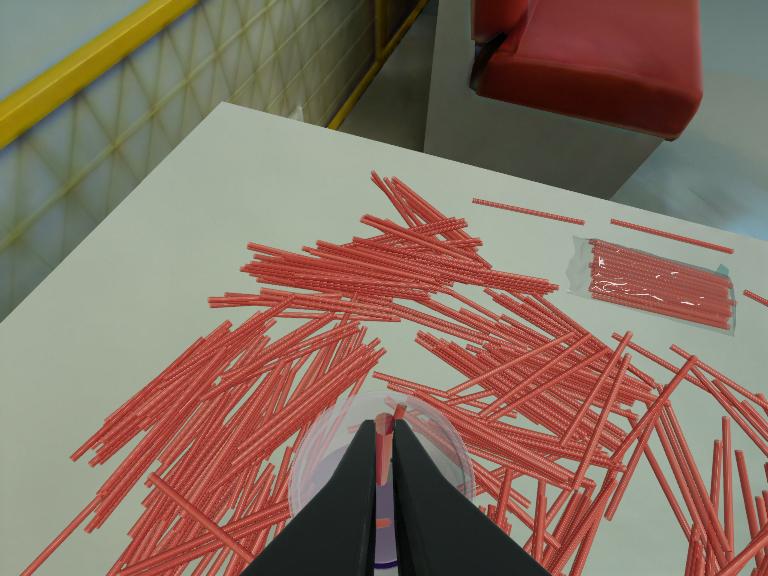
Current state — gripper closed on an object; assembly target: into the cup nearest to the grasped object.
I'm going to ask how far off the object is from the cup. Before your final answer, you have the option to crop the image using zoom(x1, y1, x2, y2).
zoom(230, 286, 520, 576)
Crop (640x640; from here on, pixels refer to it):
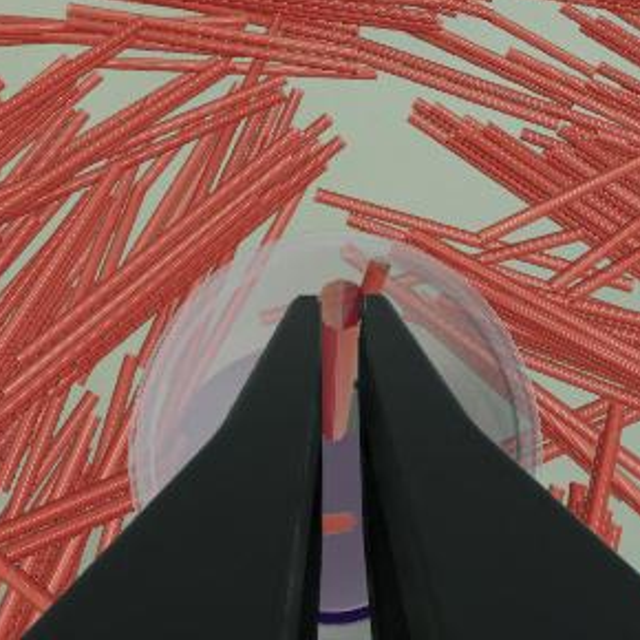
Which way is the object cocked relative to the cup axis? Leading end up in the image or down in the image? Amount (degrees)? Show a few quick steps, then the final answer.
Leading end at (333, 428)
50 mm back along its center line: (335, 397)
If it were straight, that would be at (335, 380)
The difference has a component of 17.4 px down in the image
At about 5.88 px/mm, that's 17.4 / 5.88 = 3.0 mm
Its back end leans asin(3.0 / 50) = 3° that way, so its leading end points up in the image
Answer: Up, 3°
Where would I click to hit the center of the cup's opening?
(336, 428)
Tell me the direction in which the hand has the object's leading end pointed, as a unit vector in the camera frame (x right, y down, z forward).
[-0.01, 0.50, 0.87]
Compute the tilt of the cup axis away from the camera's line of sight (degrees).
9°
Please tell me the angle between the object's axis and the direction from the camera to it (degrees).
6°
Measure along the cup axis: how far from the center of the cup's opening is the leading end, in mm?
Can't tell exactly from nearly end-on: about 0 to 4 mm. A look from the side would help.
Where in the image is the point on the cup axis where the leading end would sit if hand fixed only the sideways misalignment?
(336, 427)
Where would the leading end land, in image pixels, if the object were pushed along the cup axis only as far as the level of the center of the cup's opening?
(333, 429)
